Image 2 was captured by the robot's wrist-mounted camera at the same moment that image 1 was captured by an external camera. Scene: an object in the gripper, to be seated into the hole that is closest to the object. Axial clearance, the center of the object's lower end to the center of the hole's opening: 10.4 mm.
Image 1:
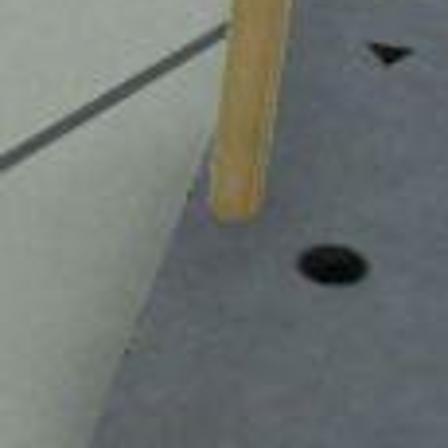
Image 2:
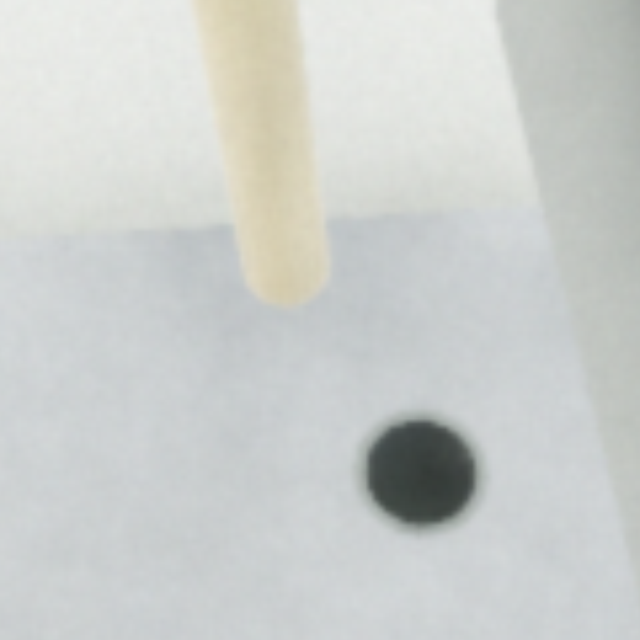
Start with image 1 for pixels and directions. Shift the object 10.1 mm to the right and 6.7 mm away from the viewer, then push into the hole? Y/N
No. Tilt the object's tail end 2.9 deg to the left and 8.5 deg away from the viewer, pivoting on its lower end. Then make that move, and push it straight in.
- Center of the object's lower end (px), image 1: (233,206)
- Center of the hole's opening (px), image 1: (332,265)
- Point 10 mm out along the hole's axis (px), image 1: (341,181)
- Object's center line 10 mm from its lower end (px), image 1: (244,125)
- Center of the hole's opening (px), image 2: (421,472)
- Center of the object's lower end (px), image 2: (287,269)
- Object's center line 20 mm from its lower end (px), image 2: (268,154)
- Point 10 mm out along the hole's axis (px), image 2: (440,412)
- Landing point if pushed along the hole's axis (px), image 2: (272,336)
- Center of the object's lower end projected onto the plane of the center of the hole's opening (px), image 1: (227,296)
